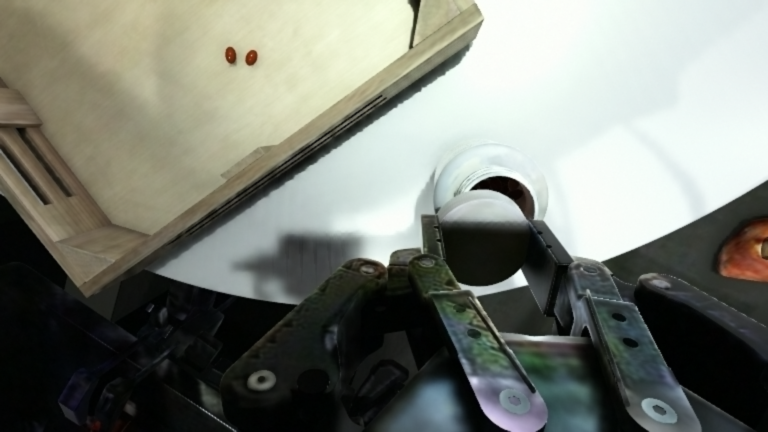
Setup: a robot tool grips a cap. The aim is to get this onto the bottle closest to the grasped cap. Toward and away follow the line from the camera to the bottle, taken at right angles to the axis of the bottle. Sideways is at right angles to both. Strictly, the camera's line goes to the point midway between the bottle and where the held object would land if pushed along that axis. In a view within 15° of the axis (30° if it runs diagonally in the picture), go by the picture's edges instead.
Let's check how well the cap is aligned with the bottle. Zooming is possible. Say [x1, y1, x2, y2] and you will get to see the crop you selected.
[350, 120, 590, 360]
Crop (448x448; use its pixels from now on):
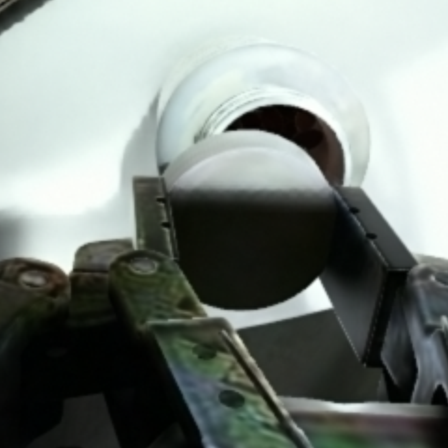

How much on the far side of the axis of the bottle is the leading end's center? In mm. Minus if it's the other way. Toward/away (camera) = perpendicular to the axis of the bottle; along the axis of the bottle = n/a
+2.9

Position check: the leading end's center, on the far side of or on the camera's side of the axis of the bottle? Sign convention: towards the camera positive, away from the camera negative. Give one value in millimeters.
-2.9

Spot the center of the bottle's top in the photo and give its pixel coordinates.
(276, 170)

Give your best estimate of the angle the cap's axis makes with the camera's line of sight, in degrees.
28

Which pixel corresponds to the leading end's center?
(238, 212)

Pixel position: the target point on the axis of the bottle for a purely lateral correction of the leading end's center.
(280, 177)

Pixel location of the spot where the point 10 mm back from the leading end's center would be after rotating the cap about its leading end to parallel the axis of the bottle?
(243, 224)

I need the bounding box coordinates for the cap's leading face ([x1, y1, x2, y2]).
[150, 130, 327, 287]

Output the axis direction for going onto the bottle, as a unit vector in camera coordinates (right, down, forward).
[0.12, -0.23, 0.97]

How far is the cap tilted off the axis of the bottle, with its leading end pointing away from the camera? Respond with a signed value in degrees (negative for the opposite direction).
-11

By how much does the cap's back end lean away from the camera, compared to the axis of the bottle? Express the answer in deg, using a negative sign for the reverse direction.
+11

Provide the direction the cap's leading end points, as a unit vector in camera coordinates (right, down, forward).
[0.04, -0.40, 0.92]

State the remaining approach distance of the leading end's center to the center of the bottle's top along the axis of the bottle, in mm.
7.1 mm

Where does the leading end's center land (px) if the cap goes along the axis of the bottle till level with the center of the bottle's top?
(235, 204)
